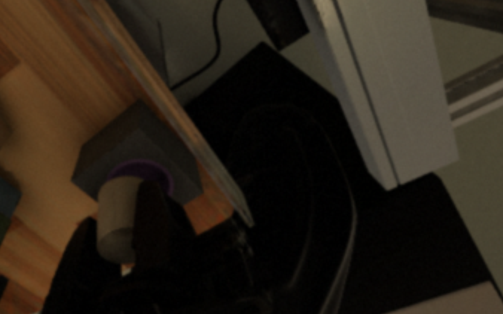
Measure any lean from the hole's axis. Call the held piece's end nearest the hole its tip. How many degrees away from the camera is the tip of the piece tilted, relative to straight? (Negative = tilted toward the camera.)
-7°

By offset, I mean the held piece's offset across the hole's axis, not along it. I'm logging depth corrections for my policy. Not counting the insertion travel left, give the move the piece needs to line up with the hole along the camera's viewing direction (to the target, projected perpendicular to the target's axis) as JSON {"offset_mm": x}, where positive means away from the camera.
{"offset_mm": 2.8}

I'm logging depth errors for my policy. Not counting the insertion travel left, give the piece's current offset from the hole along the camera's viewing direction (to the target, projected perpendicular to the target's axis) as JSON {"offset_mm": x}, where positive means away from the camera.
{"offset_mm": -2.8}

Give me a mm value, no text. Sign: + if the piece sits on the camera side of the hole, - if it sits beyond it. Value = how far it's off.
2.8

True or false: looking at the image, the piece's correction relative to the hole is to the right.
True

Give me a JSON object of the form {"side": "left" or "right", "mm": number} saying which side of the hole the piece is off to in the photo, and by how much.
{"side": "left", "mm": 6.9}

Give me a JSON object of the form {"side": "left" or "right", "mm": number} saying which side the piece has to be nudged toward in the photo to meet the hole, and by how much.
{"side": "right", "mm": 6.9}

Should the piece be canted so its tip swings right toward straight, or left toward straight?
Right

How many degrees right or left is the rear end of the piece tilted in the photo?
6° right.
